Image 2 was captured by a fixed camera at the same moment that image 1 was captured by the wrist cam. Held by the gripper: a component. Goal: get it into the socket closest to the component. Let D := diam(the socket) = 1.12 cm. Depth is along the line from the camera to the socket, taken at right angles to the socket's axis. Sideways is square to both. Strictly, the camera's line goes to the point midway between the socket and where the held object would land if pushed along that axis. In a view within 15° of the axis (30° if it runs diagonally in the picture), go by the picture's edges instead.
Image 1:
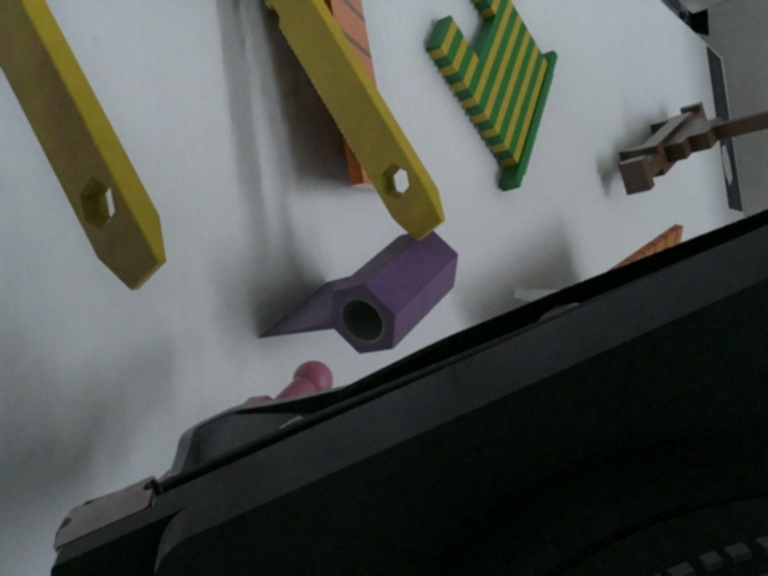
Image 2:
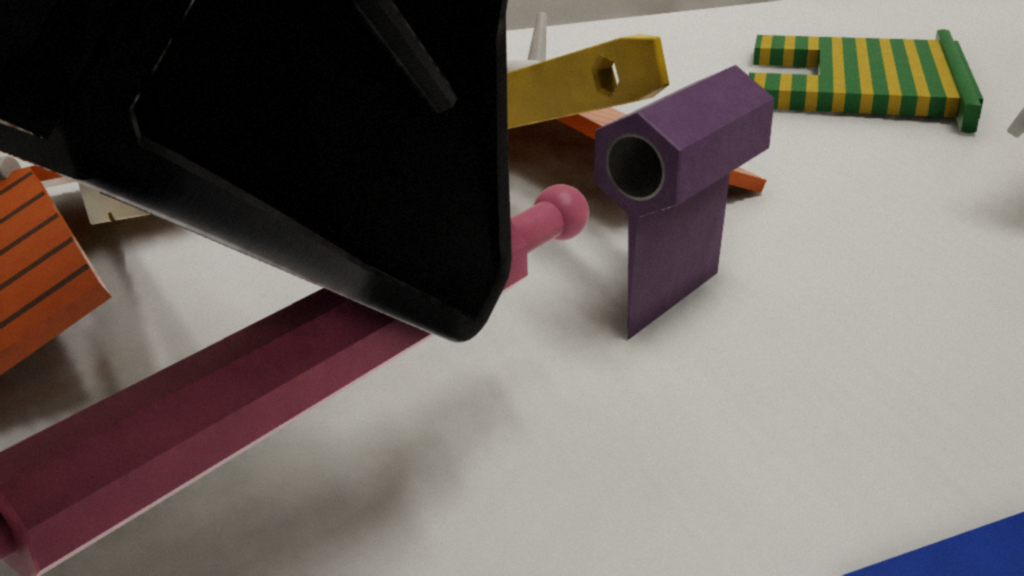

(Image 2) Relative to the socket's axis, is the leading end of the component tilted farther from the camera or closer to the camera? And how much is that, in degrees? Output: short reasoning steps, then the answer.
Leading end at [577, 203]
50 mm back along its center line: [350, 329]
If it were straight, that would be at [349, 328]
The difference has a component of 0.5 px closer to the camera
At about 4.39 px/mm, that's 0.5 / 4.39 = 0.1 mm
Its tail end leans asin(0.1 / 50) = 0° that way
=> 0 deg
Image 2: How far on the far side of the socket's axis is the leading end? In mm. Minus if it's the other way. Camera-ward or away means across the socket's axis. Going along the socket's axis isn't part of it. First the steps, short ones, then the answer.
Image 2: leading end at [577, 203], socket at [634, 167]
Image 1: leading end at [323, 370], socket at [362, 320]
Let g be the gap along the axis, d the offset away from image 2's camera, and s the offset downward in image 2
s ≈ 0.7 mm
In image 2 it looks 10.8 mm out along the axis: 0.61 g + 0.79 d = 10.8
In image 1 it looks 2.4 mm across the axis (down is positive): -0.98 d + 0.19 s = 2.4
Solving: g = 20.7 mm, d = -2.3 mm
=> -2.3
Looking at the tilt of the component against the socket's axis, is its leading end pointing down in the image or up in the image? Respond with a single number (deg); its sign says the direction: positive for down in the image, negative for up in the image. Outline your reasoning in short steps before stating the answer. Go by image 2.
Leading end at [577, 203]
50 mm back along its center line: [350, 329]
If it were straight, that would be at [349, 328]
The difference has a component of 1.4 px down in the image
At about 7.79 px/mm, that's 1.4 / 7.79 = 0.2 mm
Its tail end leans asin(0.2 / 50) = 0° that way
=> 0
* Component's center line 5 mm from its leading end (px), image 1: [311, 381]
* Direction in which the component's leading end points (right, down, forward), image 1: [0.48, -0.43, 0.76]
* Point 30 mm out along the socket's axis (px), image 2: [530, 224]
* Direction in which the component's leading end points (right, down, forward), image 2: [0.63, -0.38, 0.68]
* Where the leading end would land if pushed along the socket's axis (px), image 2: [645, 165]
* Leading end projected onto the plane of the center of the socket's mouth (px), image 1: [368, 328]
